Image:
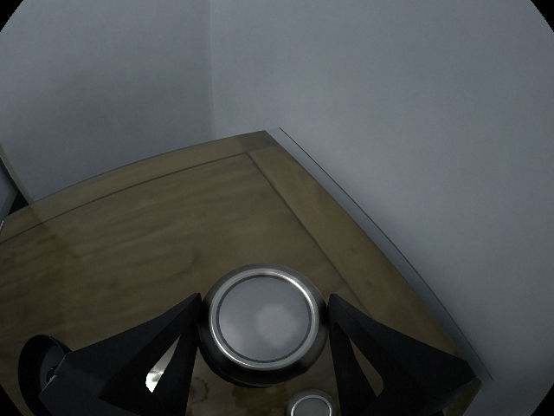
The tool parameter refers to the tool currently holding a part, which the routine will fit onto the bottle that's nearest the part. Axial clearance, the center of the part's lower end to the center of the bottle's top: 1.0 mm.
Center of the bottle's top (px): (254, 330)
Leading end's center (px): (263, 323)
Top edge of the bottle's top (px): (257, 277)
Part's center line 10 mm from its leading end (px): (263, 317)
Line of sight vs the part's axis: 14.6 degrees
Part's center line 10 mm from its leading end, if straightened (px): (264, 317)
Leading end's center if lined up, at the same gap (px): (254, 330)
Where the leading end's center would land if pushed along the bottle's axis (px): (263, 323)
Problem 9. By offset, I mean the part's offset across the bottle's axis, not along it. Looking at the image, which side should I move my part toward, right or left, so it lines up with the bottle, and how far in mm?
Left, 4 mm
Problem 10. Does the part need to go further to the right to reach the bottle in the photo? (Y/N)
N
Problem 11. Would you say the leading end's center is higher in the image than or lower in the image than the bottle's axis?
Higher
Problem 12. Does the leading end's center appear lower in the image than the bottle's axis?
No
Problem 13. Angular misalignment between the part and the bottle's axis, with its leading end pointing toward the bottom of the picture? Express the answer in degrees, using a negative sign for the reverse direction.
+0.2
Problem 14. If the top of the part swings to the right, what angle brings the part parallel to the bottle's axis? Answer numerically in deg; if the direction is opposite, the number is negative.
+1.1
